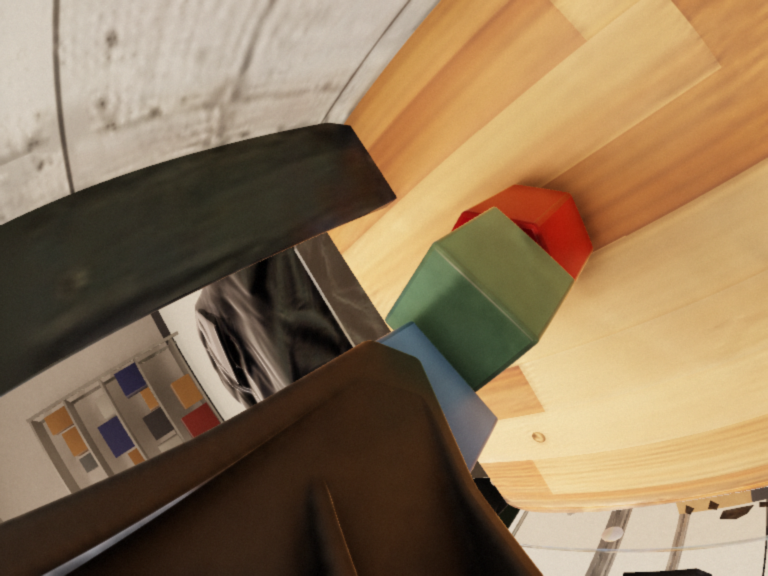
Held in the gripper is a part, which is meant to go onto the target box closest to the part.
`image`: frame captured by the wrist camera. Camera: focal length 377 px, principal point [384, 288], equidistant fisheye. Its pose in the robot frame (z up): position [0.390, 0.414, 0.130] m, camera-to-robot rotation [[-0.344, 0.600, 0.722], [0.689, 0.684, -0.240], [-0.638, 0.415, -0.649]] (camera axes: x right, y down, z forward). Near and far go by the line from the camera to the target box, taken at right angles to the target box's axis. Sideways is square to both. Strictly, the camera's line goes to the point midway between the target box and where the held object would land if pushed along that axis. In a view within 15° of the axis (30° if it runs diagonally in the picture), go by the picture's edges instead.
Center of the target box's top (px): [450, 331]
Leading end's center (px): [416, 401]
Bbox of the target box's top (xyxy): [381, 240, 540, 403]
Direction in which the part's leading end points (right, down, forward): [0.49, -0.17, 0.86]
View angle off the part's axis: 36 deg
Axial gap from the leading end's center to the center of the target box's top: 0.007 m
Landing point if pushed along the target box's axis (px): [432, 385]
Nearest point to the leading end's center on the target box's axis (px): [433, 347]
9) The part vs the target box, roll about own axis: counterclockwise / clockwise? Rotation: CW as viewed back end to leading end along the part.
Clockwise
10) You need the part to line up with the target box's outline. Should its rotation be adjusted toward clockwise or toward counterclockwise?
It should be adjusted toward counterclockwise.
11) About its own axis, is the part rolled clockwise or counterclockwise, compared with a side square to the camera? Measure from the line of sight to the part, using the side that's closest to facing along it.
Clockwise
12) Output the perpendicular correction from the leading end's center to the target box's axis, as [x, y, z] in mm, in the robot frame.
[-18.5, -6.0, 0.0]
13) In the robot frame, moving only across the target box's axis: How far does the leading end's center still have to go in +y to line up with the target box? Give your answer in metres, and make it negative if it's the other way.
-0.006
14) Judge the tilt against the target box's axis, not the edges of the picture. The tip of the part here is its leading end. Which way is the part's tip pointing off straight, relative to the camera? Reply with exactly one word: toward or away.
away
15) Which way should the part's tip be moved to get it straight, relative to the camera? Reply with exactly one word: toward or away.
toward
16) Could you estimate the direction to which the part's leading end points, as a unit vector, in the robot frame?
[0.35, 0.01, -0.94]
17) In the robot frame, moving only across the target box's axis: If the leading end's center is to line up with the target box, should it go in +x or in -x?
-x
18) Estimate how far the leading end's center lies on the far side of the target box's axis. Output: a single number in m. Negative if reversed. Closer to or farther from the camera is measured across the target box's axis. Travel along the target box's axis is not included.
+0.018
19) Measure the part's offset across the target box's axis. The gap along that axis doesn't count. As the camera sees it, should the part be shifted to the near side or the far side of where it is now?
the near side
